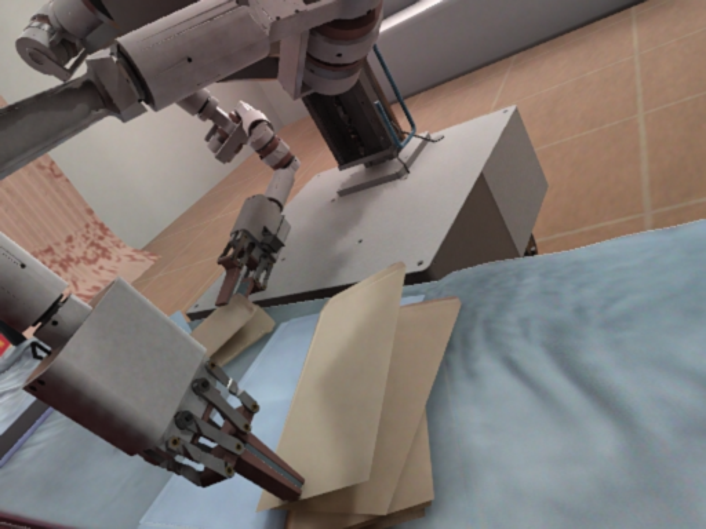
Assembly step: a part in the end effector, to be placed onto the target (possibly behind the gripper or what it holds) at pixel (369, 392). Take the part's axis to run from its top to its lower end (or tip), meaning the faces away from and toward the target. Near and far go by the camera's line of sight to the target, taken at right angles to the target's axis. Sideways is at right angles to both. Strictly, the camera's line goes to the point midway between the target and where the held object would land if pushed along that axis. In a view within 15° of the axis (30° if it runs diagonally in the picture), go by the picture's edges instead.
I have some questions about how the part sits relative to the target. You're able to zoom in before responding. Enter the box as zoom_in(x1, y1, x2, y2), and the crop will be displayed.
zoom_in(160, 169, 520, 529)
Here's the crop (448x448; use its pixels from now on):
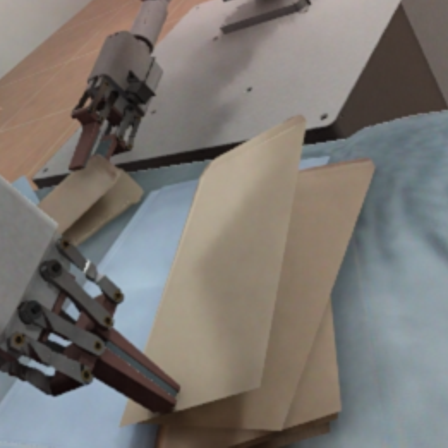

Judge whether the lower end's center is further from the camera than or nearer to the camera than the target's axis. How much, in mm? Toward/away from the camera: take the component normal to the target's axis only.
Further, 14 mm

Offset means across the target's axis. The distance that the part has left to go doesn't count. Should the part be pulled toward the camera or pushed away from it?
pulled

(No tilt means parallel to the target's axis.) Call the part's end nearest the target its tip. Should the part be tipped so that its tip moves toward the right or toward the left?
Its tip should move toward the left.

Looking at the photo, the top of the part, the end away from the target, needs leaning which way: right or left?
right

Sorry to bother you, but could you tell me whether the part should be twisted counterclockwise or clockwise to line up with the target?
Clockwise

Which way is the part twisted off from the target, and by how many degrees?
Counterclockwise, 7°

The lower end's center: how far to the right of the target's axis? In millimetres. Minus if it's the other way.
-11

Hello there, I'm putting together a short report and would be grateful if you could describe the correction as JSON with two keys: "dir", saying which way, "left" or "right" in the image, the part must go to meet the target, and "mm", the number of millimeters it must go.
{"dir": "right", "mm": 11}

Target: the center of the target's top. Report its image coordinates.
(261,277)

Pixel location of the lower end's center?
(225,251)

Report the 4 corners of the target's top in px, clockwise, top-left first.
(250,188), (367,165), (278,418), (131,414)

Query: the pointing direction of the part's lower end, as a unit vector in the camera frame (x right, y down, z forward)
[0.65, 0.65, 0.39]

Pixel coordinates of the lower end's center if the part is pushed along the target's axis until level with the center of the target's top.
(243,277)
